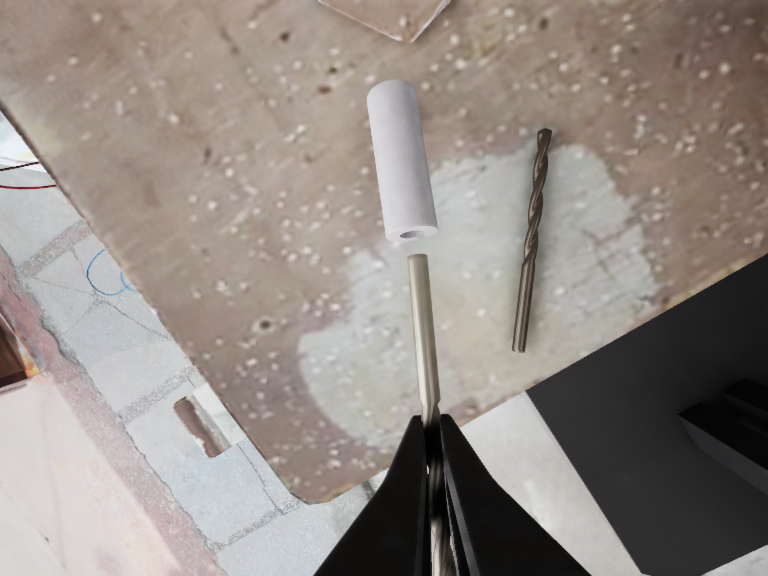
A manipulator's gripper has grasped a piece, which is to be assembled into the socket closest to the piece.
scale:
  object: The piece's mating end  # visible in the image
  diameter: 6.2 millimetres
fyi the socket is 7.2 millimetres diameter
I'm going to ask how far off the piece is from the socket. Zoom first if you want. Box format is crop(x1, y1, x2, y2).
crop(330, 200, 480, 350)
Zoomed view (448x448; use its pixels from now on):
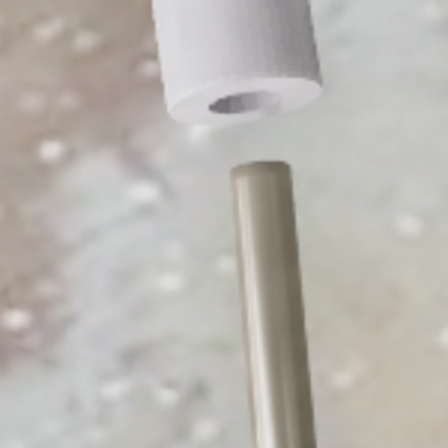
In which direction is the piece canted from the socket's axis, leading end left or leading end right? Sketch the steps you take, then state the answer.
Leading end at [260, 168]
20 mm back along its center line: [277, 367]
If it were straight, that would be at [290, 366]
The difference has a component of 12.3 px left
At about 10.3 px/mm, that's 12.3 / 10.3 = 1.2 mm
Its tail end leans asin(1.2 / 20) = 3° that way, so its leading end points right
Final answer: Right
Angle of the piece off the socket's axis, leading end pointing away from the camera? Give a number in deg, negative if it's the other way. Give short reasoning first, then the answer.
If it were straight, the piece would be seen about 78° from end-on
It's seen about 76° from end-on
Its tail end leans 78 - 76 = 2° toward the camera, so its leading end points away from the camera
Final answer: 2
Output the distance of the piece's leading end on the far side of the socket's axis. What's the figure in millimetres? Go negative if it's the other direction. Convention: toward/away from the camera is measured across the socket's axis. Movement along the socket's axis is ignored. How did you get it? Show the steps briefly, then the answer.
Leading end at [260, 168], socket at [245, 102]
Gap along the axis ≈ 5.8 mm
Pushed straight in, it lands at [251, 112]
Its miss has a component of 11.1 px away from the camera
Scale that way ≈ 2.64 px/mm
Offset = 11.1 / 2.64 = 4.2 mm
Final answer: 4.2
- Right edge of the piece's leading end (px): [291, 165]
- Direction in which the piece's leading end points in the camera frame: [-0.07, -0.98, 0.17]
